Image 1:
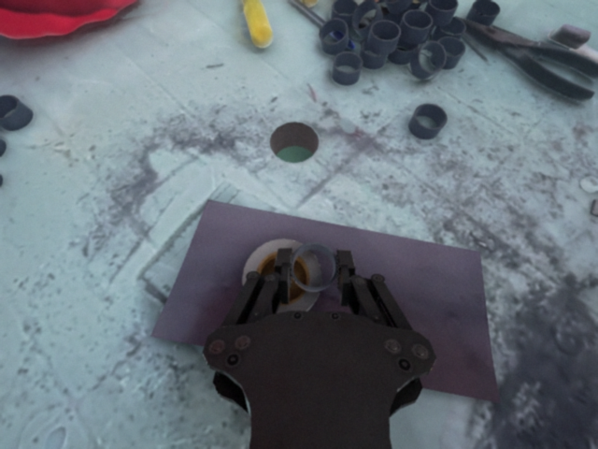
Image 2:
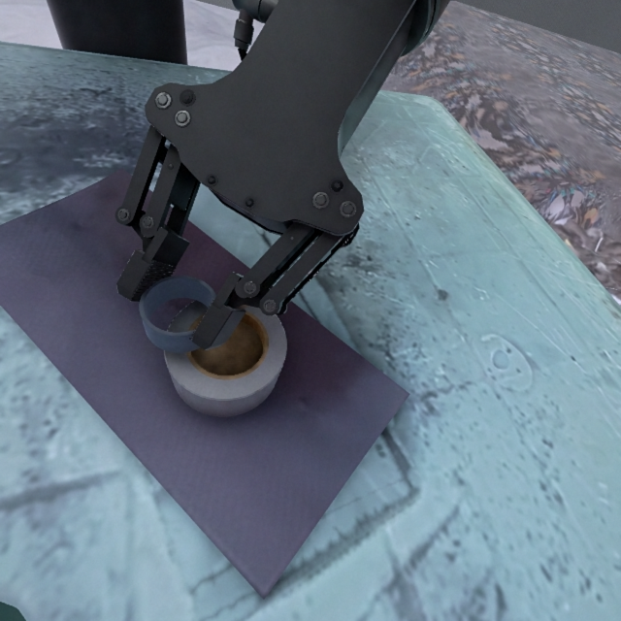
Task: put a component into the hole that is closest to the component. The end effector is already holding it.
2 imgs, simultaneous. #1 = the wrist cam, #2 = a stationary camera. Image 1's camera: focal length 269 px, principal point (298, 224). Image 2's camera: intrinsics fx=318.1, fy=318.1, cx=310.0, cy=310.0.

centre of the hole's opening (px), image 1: (282, 277)
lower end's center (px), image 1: (313, 268)
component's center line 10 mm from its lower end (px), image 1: (313, 266)
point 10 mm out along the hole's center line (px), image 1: (281, 274)
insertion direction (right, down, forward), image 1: [0.00, 0.35, 0.94]
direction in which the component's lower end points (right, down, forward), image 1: [0.01, 0.31, 0.95]
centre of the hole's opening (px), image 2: (228, 341)
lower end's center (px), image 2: (182, 322)
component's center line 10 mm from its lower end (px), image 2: (180, 309)
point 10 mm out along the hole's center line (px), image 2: (228, 330)
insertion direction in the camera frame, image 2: [-0.23, 0.53, 0.82]
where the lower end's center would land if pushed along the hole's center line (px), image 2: (183, 325)
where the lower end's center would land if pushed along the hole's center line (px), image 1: (313, 269)

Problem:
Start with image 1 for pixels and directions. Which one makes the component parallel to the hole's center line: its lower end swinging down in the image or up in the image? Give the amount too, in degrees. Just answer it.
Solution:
down, 2°

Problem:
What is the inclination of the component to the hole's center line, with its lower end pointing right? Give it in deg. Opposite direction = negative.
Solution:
1

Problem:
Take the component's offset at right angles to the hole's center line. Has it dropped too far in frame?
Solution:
No

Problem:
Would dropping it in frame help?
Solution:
Yes
